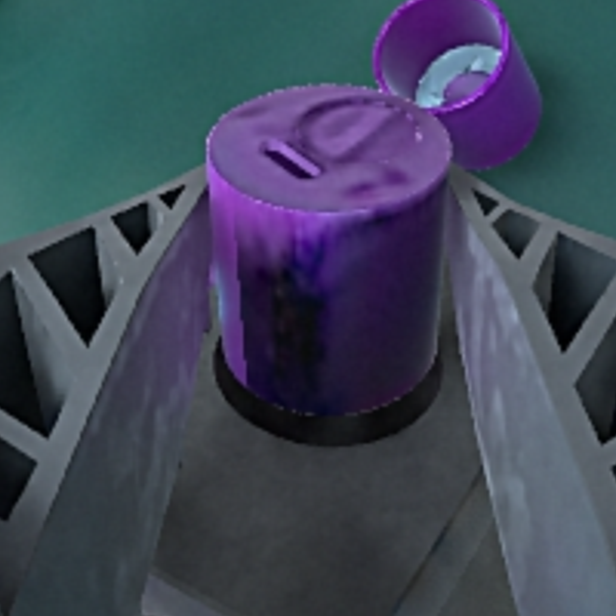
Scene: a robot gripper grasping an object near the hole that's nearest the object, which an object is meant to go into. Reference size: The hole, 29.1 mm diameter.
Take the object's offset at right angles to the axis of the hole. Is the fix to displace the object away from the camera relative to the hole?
No
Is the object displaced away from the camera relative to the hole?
Yes
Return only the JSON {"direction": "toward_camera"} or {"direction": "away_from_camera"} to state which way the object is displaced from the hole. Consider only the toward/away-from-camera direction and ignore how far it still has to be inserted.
{"direction": "away_from_camera"}
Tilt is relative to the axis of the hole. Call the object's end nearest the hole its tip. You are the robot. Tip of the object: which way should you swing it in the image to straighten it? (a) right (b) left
b
